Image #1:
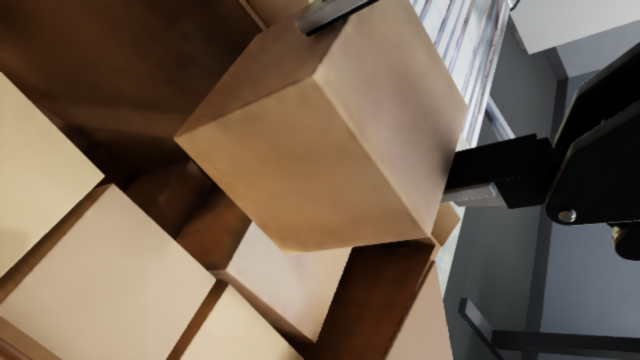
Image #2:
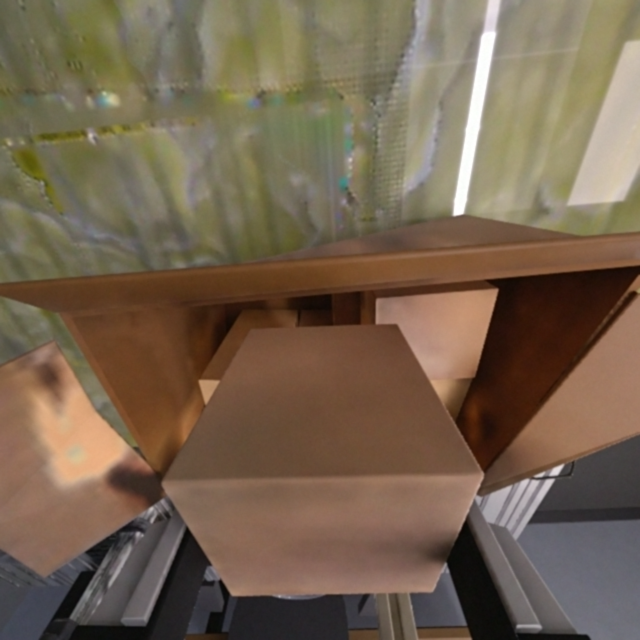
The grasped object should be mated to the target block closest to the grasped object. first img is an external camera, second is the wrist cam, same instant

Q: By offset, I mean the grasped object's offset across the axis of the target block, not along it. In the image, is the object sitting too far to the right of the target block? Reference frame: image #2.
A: No
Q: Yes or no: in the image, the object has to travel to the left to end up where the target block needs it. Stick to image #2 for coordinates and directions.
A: No
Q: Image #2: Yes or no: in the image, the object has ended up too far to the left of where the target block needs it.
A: Yes
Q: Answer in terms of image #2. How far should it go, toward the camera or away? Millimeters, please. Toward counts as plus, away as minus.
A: -5.5 mm
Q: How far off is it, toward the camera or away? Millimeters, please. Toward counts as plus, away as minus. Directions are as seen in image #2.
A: +5.5 mm
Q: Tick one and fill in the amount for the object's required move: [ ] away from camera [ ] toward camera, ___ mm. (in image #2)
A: Away from camera, 5.5 mm
